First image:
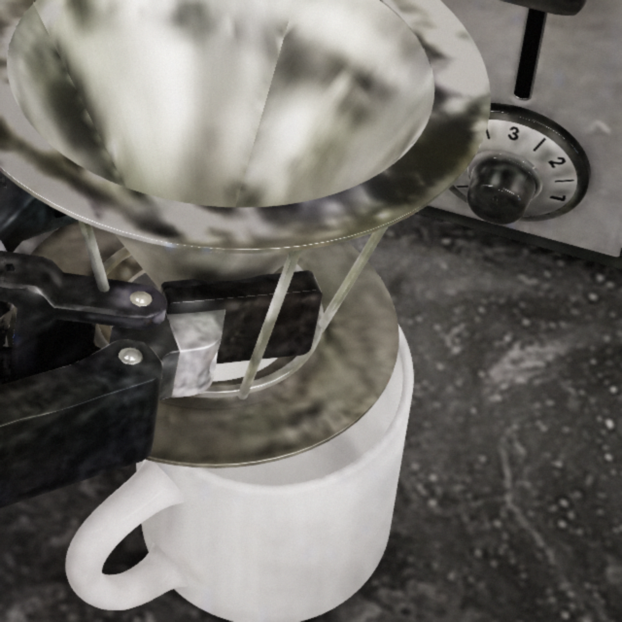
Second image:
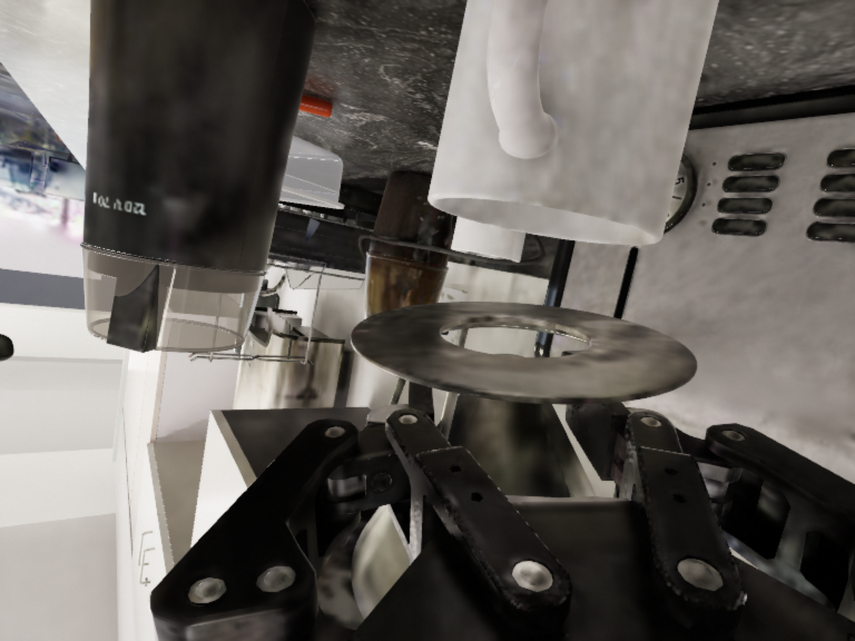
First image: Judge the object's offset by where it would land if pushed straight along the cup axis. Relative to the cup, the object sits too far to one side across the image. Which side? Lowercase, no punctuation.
left
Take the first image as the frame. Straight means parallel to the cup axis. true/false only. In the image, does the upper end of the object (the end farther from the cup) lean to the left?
false
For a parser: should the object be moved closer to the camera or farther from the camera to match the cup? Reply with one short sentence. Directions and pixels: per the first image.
It should be moved farther from the camera.
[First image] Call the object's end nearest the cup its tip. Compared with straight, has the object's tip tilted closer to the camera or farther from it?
Closer to the camera.
